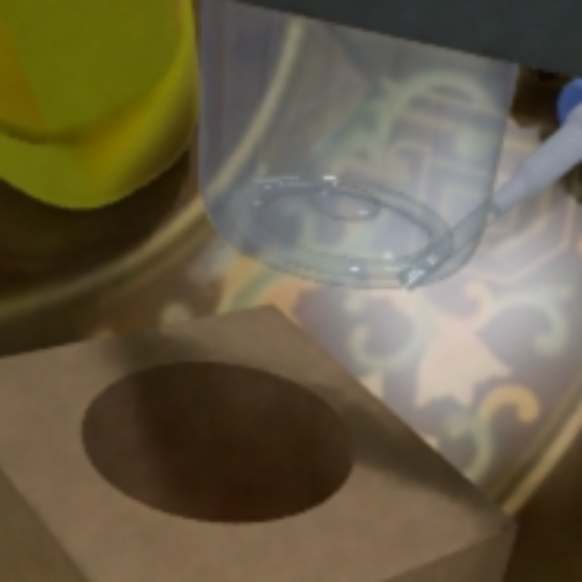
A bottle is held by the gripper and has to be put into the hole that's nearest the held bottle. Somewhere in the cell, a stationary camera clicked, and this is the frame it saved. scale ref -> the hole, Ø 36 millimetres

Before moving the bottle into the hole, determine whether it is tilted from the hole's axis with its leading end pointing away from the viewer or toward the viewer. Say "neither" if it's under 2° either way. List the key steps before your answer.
If it were straight, the bottle would be seen about 65° from end-on
It's seen about 68° from end-on
Its back end leans 68 - 65 = 3° away from the viewer, so its leading end points toward the viewer
=> Toward

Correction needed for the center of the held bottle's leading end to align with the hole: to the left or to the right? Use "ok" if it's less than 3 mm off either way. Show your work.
Leading end at [341, 233], hole at [222, 436]
Gap along the axis ≈ 26.2 mm
Pushed straight in, it lands at [319, 411]
Its miss has a component of 94.9 px to the right
Scale that way ≈ 7.33 px/mm
Offset = 94.9 / 7.33 = 12.9 mm
=> Left

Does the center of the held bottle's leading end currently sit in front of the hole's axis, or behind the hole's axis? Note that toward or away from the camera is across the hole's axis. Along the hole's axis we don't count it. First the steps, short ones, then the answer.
Leading end at [341, 233], hole at [222, 436]
Gap along the axis ≈ 26.2 mm
Pushed straight in, it lands at [319, 411]
Its miss has a component of 37.2 px away from the viewer
Scale that way ≈ 4.2 px/mm
Offset = 37.2 / 4.2 = 8.9 mm
=> Behind
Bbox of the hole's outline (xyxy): [80, 361, 354, 523]
